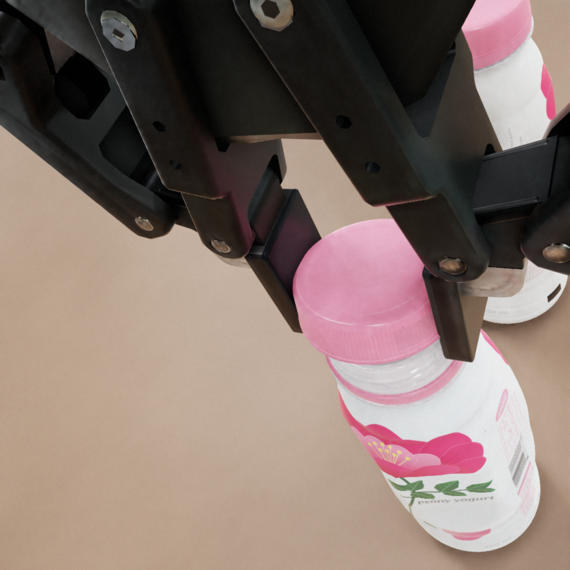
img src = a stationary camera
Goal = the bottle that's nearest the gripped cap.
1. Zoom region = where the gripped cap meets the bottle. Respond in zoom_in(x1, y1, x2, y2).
zoom_in(280, 180, 560, 460)
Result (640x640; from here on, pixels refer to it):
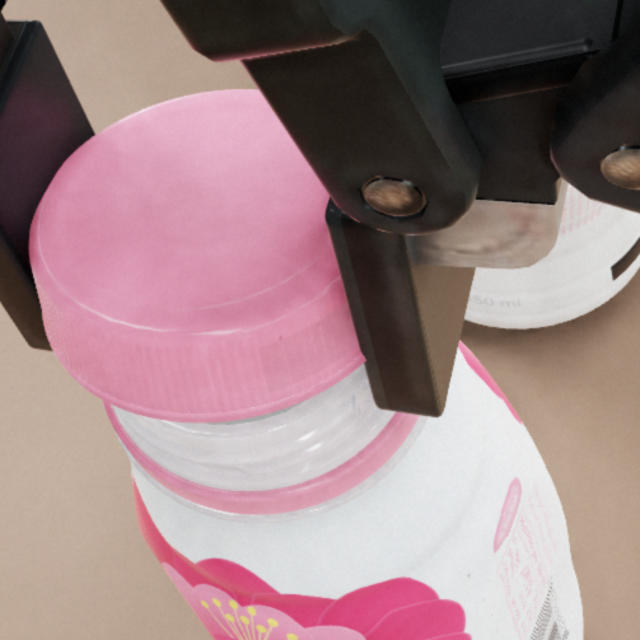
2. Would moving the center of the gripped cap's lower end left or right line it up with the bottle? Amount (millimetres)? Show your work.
Lower end at (221, 277), bottle at (233, 300)
Gap along the axis ≈ 5.4 mm
Pushed straight on, it lands at (232, 299)
Its miss has a component of 0.7 px left
Scale that way ≈ 8.77 px/mm
Offset = 0.7 / 8.77 = 0.1 mm
Answer: Right, 0.1 mm
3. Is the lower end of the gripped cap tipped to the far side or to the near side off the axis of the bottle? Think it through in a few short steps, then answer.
Lower end at (221, 277)
10 mm back along its center line: (205, 212)
If it were straight, that would be at (198, 231)
The difference has a component of 15.7 px to the far side
At about 7.72 px/mm, that's 15.7 / 7.72 = 2.0 mm
Its back end leans asin(2.0 / 10) = 12° that way, so its lower end points to the near side
Answer: Near side
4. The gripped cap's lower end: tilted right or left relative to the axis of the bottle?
Left
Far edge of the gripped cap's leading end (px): (161, 172)
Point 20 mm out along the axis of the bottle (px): (187, 209)
